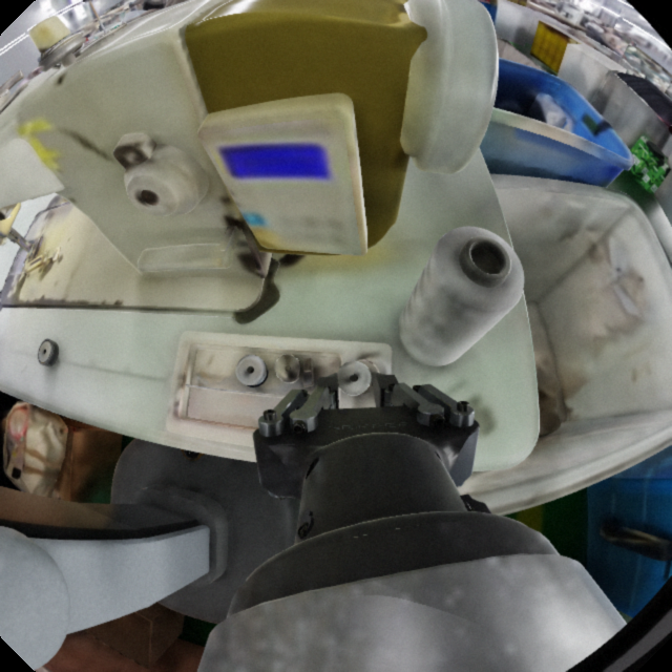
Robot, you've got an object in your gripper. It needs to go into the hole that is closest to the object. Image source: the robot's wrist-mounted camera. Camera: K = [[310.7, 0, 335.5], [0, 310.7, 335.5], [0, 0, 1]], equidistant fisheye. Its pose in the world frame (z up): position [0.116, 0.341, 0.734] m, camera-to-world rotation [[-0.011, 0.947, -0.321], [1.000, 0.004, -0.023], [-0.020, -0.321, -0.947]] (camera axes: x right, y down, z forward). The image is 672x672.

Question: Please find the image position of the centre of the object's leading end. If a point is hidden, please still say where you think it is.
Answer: [353, 379]

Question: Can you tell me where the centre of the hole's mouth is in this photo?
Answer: [362, 376]

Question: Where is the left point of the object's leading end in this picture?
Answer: [336, 379]

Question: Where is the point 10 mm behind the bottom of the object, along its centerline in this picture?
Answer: [353, 377]

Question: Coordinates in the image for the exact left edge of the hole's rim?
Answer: [344, 376]

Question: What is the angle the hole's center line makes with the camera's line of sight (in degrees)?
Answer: 12

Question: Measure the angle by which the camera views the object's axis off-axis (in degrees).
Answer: 6

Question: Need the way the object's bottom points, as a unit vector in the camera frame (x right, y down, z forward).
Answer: [0.01, 0.23, 0.97]

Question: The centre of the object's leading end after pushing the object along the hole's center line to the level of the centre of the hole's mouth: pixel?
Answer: [353, 379]

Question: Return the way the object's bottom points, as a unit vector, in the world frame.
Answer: [-0.10, -0.01, -1.00]

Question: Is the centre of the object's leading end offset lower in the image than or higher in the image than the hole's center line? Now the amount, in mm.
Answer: 2.5 mm lower

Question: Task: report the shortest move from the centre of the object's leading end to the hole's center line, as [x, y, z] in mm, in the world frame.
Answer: [-2.6, 7.4, 0.0]

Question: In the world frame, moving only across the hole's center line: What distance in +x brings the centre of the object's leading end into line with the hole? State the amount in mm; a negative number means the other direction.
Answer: -2.6

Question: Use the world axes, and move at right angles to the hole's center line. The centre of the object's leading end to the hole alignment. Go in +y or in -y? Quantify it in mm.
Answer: 7.4 mm +y

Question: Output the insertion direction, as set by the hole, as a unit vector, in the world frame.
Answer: [0.00, 0.00, -1.00]
